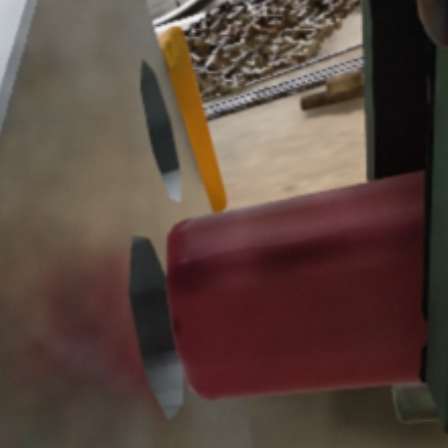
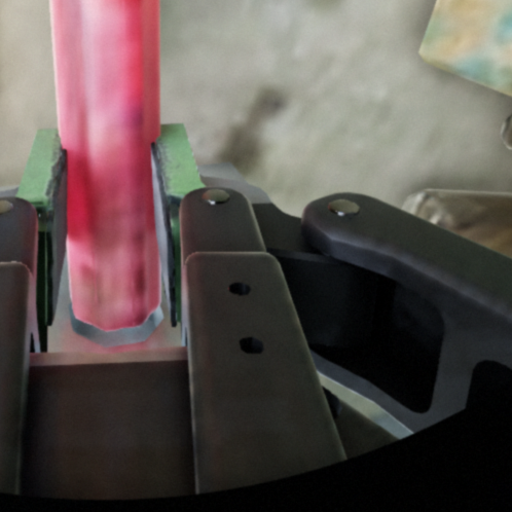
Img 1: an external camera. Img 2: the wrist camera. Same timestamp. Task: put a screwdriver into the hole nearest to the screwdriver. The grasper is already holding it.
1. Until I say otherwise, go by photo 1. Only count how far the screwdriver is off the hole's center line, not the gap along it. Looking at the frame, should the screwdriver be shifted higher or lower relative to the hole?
Lower
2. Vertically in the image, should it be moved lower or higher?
Lower
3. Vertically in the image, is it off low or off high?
High
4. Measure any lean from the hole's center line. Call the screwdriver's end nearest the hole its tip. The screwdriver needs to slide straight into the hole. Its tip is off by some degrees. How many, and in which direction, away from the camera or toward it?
3 degrees, toward the camera.
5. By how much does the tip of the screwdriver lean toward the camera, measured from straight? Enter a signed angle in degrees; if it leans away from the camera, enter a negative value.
3°
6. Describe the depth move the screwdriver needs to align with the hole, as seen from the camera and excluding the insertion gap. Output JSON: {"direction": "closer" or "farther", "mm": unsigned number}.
{"direction": "farther", "mm": 1}
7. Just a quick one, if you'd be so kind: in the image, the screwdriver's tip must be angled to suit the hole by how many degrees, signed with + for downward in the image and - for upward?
+2°
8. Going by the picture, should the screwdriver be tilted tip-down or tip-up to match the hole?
tip-down
